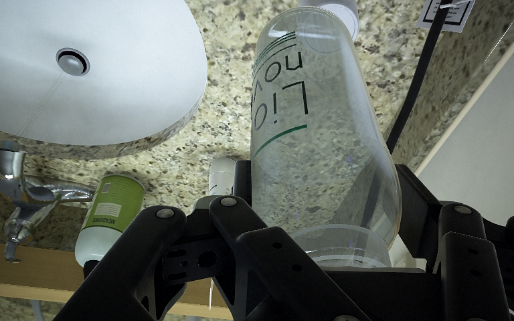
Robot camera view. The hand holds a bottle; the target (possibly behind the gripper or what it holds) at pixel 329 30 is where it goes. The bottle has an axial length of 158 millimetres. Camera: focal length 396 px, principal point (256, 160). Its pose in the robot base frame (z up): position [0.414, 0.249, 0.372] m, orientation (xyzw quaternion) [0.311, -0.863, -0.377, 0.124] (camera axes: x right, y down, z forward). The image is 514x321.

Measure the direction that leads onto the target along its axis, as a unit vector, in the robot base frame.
[0.00, 0.00, -1.00]
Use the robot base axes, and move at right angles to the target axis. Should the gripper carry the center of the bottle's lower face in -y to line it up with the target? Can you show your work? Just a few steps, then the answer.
Move right ≈ 16.7 mm, along [-0.60, -0.80, 0.00]
Move away from the camera ≈ -5.9 mm, along [-0.80, 0.60, 0.00]
y: 16.7 × -0.8 + -5.9 × 0.6 = -16.9 mm
Answer: yes
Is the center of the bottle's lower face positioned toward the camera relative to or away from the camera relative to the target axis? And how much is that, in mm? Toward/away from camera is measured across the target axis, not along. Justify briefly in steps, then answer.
Leading end at (302, 49), target at (329, 30)
Gap along the axis ≈ 3.7 mm
Pushed straight on, it lands at (302, 46)
Its miss has a component of 9.1 px away from the camera
Scale that way ≈ 1.54 px/mm
Offset = 9.1 / 1.54 = 5.9 mm
Answer: 5.9 mm away
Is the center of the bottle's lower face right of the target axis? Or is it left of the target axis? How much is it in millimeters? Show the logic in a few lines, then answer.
Leading end at (302, 49), target at (329, 30)
Gap along the axis ≈ 3.7 mm
Pushed straight on, it lands at (302, 46)
Its miss has a component of 29.3 px left
Scale that way ≈ 1.76 px/mm
Offset = 29.3 / 1.76 = 16.6 mm
Answer: 16.6 mm left
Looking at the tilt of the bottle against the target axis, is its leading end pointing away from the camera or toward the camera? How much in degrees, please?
1° toward
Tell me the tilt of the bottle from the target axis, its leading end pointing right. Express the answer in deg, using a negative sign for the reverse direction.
-1
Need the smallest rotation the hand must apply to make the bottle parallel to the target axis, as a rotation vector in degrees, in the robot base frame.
[0, 1, 0]
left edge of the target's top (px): (300, 37)
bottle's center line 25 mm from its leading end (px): (306, 75)
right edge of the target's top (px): (359, 24)
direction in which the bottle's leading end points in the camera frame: [0.00, -0.74, 0.67]
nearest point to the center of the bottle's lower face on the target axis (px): (330, 34)
